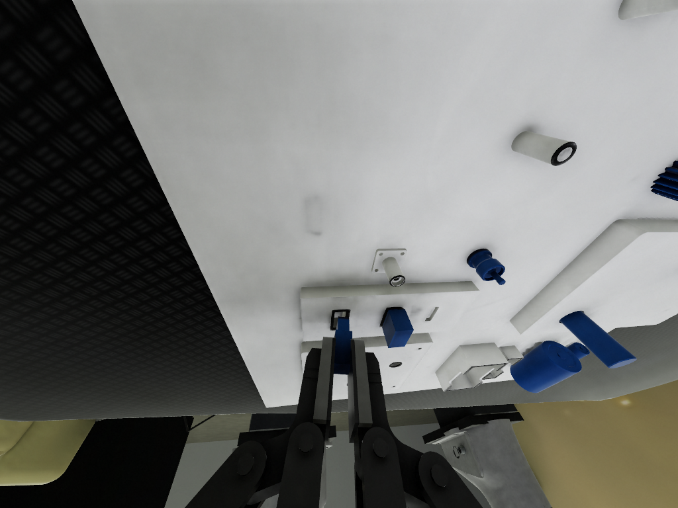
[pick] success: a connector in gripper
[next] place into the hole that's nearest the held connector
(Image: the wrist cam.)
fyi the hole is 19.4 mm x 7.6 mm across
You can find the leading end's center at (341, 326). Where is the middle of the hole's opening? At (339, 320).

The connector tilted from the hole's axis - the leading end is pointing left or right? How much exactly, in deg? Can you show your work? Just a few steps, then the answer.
Leading end at (341, 326)
20 mm back along its center line: (341, 358)
If it were straight, that would be at (346, 360)
The difference has a component of 4.8 px left
At about 1.88 px/mm, that's 4.8 / 1.88 = 2.6 mm
Its rear end leans asin(2.6 / 20) = 7° that way, so its leading end points right
=> 7 degrees right
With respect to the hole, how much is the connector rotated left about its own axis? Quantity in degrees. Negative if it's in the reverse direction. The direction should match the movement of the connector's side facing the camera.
-2
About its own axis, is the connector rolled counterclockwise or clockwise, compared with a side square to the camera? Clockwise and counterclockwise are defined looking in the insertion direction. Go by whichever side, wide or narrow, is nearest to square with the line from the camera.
clockwise
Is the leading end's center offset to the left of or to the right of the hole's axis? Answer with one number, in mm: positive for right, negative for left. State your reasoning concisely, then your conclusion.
Leading end at (341, 326), hole at (339, 320)
Gap along the axis ≈ 9.0 mm
Pushed straight in, it lands at (340, 314)
Its miss has a component of 1.5 px right
Scale that way ≈ 1.53 px/mm
Offset = 1.5 / 1.53 = 1.0 mm
=> 1.0
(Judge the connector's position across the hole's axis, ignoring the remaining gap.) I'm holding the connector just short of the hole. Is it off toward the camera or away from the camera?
It's off toward the camera.
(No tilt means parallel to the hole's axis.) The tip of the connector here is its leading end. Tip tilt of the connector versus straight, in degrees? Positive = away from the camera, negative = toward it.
+8°
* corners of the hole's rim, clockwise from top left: (334, 312), (346, 311), (343, 328), (332, 328)
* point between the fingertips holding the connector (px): (341, 360)
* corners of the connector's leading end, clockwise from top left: (338, 316), (349, 317), (345, 336), (335, 335)
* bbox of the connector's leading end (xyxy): [335, 316, 349, 336]
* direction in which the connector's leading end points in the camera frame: [0.02, -0.55, 0.84]
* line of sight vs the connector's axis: 52 degrees
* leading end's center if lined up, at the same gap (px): (341, 333)
